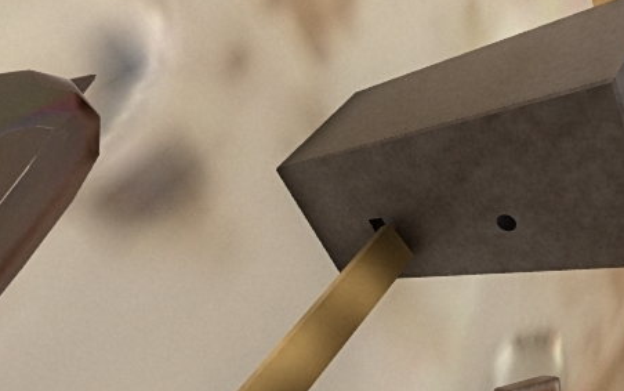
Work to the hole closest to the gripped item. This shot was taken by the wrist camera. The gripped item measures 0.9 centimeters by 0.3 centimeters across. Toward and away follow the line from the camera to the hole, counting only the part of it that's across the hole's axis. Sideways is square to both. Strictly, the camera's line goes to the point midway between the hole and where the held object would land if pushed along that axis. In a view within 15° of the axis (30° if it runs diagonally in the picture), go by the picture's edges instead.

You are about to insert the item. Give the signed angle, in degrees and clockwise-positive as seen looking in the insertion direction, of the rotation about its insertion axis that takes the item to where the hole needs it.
+13.2°

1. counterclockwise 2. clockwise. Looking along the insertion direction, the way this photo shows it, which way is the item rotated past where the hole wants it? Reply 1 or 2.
1

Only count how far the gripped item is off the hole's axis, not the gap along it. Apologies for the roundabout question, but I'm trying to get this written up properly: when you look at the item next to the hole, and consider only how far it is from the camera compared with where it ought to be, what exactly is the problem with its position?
It's too close to the camera

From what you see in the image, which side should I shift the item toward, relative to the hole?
The left

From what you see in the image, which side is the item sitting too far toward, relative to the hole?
The right

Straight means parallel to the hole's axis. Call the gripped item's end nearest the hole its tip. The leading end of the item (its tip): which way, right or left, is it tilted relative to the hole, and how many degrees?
Right, 2.1°
